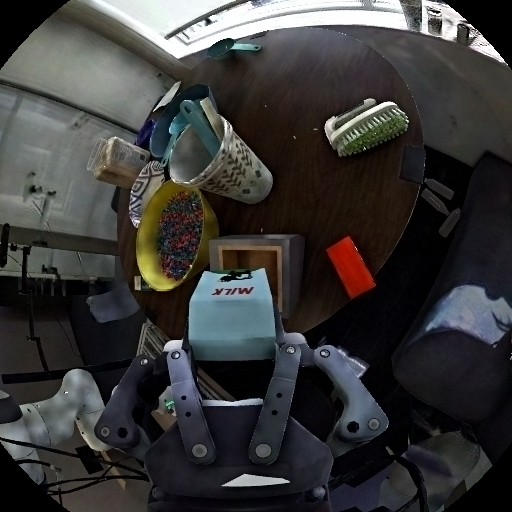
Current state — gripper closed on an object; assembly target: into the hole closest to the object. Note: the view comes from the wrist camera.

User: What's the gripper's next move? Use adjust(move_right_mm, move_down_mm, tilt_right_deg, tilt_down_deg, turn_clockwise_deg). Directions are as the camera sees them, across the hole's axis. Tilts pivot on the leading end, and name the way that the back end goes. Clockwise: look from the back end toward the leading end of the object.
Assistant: adjust(0.4, -8.5, -23, -7, -1)

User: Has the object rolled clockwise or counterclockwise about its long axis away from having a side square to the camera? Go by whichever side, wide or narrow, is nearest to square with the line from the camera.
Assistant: Counterclockwise

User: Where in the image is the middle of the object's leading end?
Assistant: [236, 296]

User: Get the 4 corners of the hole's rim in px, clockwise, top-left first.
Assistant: [222, 249], [277, 250], [277, 307], [225, 302]

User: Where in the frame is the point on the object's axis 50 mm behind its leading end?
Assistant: [234, 329]

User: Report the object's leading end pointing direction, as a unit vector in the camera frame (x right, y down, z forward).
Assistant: [-0.05, -0.28, 0.96]

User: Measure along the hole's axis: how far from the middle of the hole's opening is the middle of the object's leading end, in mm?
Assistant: 29.8 mm

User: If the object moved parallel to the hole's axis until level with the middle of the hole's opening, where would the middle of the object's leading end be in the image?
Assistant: [249, 286]
